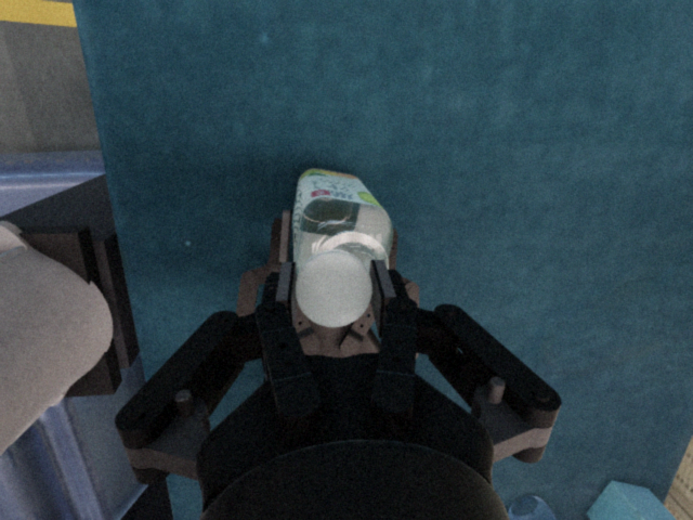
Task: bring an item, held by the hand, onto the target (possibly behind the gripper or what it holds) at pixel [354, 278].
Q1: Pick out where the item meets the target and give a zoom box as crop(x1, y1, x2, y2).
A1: crop(210, 180, 410, 380)
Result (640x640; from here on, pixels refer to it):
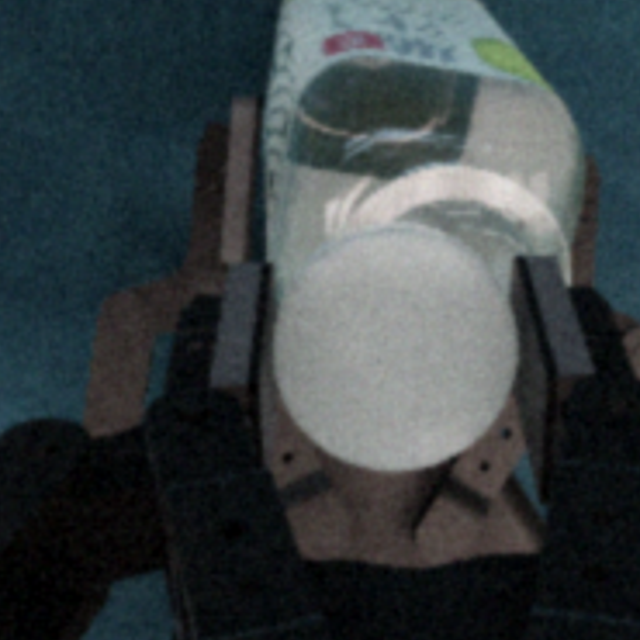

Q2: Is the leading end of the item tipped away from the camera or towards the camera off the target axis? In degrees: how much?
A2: Away, 15°
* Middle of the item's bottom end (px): (393, 339)
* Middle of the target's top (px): (460, 316)
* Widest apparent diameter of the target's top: 192 px
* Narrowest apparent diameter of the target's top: 171 px
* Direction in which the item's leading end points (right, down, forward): [-0.07, -0.12, 0.99]
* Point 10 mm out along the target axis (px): (469, 341)
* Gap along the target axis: 5.7 mm
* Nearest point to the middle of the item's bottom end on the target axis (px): (465, 330)
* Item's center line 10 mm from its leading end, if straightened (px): (399, 366)
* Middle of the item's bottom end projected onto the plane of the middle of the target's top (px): (390, 324)
